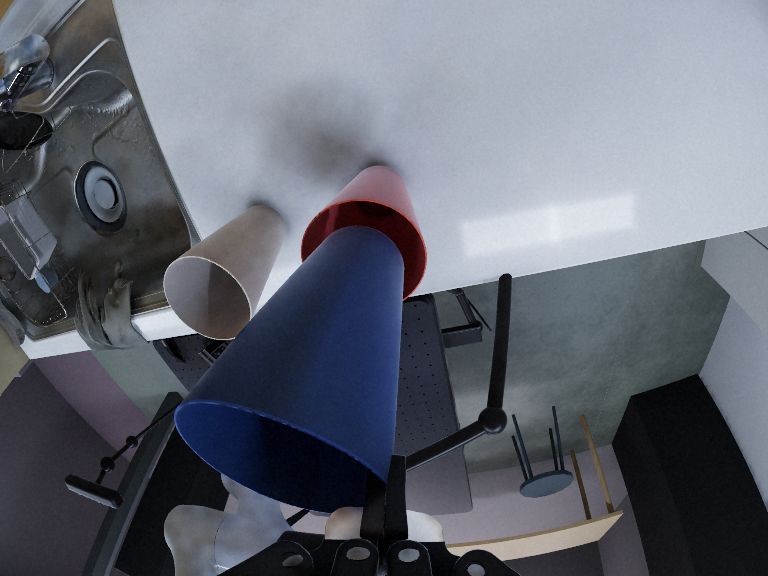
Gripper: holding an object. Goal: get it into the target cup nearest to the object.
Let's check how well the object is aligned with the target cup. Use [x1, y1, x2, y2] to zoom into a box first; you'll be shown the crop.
[150, 110, 590, 550]
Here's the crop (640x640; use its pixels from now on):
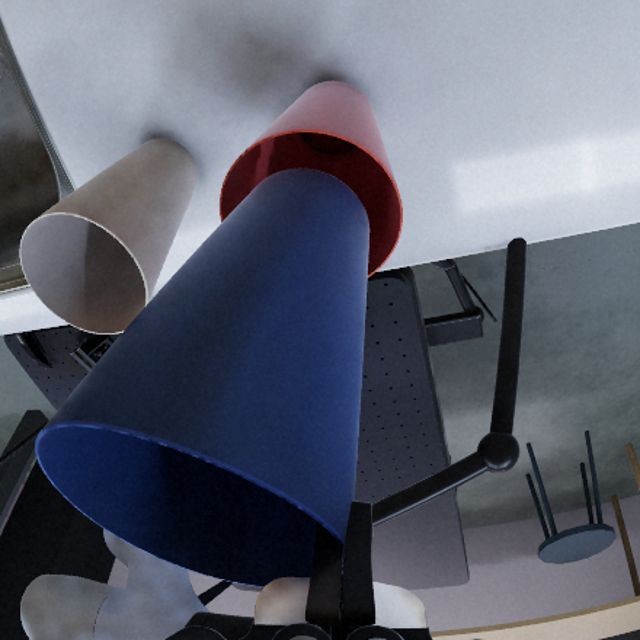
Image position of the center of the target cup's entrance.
[309, 217]
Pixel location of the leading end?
[307, 222]
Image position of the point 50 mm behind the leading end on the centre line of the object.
[279, 288]
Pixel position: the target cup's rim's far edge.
[292, 287]
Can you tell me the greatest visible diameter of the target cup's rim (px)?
180 px
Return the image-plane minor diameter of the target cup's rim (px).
156 px
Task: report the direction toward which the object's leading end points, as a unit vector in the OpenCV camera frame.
[0.17, -0.58, 0.80]
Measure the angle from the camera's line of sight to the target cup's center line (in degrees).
30°
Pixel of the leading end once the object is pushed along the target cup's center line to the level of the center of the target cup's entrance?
[309, 216]
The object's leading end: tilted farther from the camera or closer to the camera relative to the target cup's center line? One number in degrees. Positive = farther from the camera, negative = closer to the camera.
-3
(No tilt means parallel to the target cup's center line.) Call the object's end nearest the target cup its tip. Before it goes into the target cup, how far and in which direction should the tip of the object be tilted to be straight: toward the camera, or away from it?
3° away from the camera
